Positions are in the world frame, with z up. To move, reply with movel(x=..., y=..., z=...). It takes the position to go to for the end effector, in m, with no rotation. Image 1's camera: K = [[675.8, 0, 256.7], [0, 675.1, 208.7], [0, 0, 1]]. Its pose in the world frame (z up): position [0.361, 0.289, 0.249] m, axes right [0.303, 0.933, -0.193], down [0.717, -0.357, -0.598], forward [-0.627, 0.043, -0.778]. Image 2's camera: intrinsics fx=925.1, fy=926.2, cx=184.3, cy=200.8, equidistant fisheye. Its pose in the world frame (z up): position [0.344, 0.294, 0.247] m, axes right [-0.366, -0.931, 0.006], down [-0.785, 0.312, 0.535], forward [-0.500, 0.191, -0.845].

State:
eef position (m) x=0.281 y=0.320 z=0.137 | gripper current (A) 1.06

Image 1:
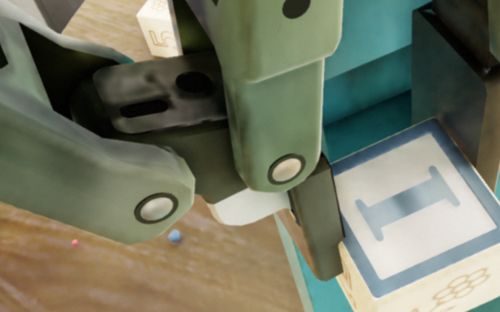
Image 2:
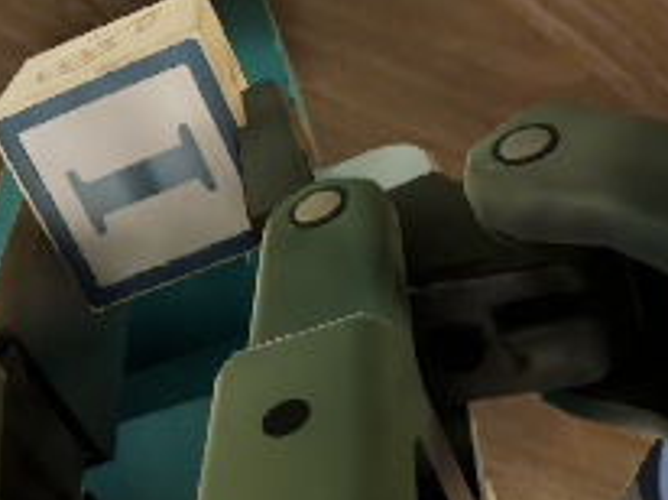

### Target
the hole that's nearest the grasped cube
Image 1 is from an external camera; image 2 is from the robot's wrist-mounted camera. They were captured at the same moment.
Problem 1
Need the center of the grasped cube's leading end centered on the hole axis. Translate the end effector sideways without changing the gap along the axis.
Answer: movel(x=0.281, y=0.330, z=0.141)
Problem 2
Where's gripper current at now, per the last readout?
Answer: 1.06 A
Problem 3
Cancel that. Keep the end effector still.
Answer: movel(x=0.281, y=0.320, z=0.137)
